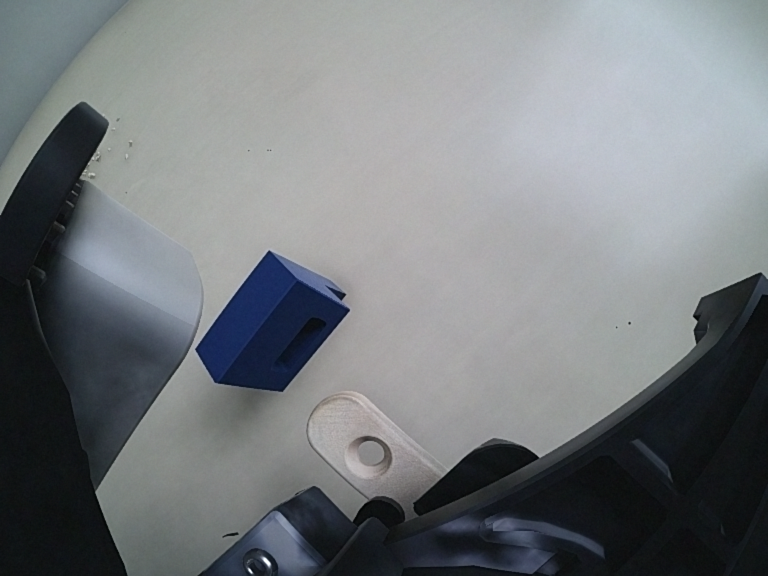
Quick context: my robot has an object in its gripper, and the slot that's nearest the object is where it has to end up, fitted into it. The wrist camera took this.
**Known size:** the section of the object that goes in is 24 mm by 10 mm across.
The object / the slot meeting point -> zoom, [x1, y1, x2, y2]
[140, 290, 400, 550]
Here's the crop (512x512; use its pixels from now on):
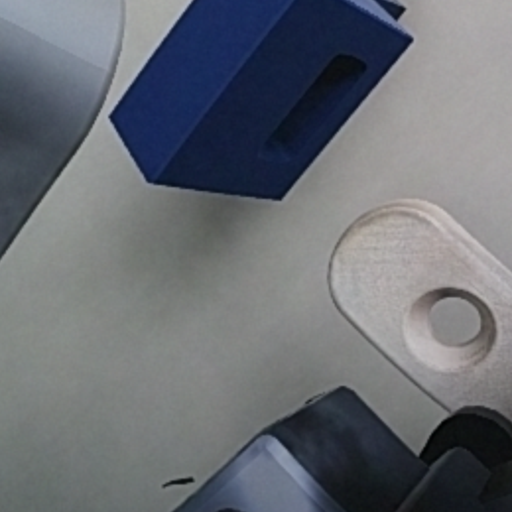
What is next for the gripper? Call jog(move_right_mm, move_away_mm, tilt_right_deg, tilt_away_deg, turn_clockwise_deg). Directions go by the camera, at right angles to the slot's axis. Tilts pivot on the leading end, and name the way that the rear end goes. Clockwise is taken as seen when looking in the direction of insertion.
jog(7.5, -0.7, -3, -18, -1)
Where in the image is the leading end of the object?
(352, 223)
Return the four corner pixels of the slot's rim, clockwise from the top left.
(339, 50), (371, 64), (288, 164), (252, 157)
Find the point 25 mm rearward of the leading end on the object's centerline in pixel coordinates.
(462, 327)
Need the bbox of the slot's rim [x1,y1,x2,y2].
[252, 50, 371, 164]
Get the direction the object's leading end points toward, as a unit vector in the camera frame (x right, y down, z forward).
[-0.72, -0.67, 0.17]
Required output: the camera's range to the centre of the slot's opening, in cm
13.1 cm
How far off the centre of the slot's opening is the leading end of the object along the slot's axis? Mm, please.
20.9 mm
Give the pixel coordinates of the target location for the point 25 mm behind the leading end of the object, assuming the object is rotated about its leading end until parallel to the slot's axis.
(454, 333)
